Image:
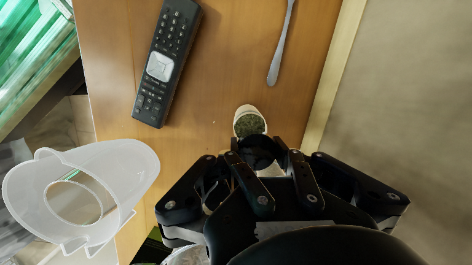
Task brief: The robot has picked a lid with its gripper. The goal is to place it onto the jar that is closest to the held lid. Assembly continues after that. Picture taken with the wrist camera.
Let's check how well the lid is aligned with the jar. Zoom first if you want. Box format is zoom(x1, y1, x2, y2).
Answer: zoom(200, 100, 310, 210)
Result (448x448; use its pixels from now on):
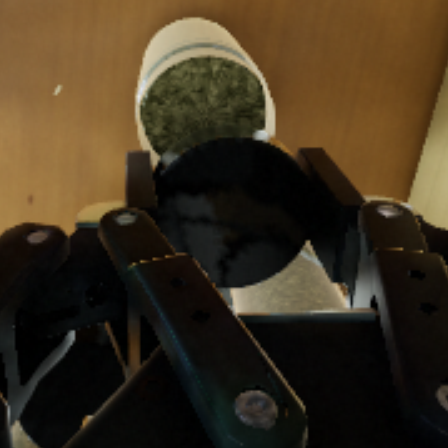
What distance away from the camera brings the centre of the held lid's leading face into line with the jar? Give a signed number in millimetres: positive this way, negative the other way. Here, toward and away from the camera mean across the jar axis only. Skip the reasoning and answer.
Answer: -21.6
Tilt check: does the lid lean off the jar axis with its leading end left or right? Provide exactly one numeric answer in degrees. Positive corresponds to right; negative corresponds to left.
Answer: -3
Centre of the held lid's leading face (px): (225, 198)
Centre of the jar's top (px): (204, 117)
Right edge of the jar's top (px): (265, 101)
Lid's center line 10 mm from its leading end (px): (230, 213)
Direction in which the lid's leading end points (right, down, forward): [-0.02, -0.30, 0.95]
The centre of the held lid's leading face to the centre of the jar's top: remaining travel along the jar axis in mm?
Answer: Hard to tell from this far: probably 5 to 23 mm. A closer look would settle it.
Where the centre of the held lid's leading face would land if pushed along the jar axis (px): (221, 182)
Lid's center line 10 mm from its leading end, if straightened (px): (228, 212)
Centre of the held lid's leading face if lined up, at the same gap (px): (207, 128)
